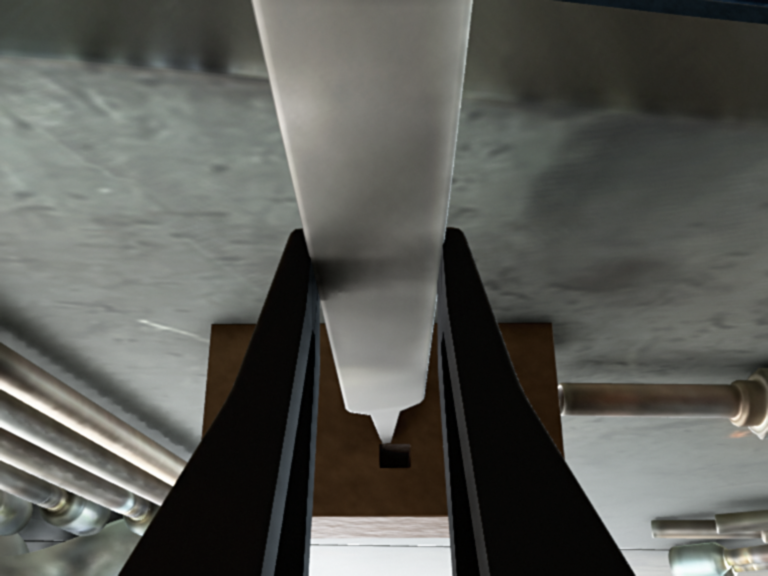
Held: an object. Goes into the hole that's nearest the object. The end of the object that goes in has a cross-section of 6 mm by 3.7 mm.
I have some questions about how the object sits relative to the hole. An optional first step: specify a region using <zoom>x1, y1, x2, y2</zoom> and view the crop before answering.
<zoom>350, 390, 450, 490</zoom>
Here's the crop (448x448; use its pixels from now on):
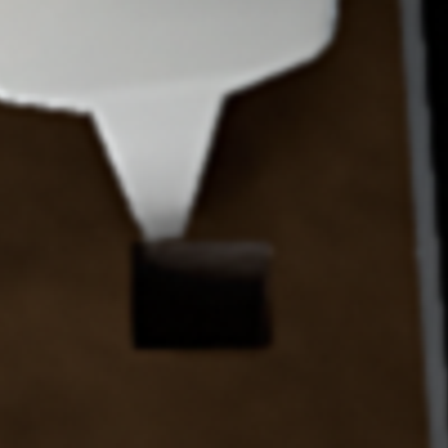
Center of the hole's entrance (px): (200, 294)
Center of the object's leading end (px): (162, 224)
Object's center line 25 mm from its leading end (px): (157, 153)
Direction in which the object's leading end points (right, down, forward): [0.01, 0.35, 0.94]
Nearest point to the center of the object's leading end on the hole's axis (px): (201, 285)
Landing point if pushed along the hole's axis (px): (162, 234)

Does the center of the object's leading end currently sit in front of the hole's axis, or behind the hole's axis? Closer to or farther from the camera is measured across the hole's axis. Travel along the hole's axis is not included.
Behind

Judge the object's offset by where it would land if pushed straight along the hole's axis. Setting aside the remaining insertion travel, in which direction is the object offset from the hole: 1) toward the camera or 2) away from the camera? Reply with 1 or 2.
2

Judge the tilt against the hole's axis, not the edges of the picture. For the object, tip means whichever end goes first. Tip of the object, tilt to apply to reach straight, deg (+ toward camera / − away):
5.1°

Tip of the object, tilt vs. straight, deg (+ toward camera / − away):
-5.1°

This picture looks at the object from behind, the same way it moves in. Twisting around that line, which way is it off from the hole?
Counterclockwise.

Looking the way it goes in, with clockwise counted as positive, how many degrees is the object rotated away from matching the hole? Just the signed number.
-7.3
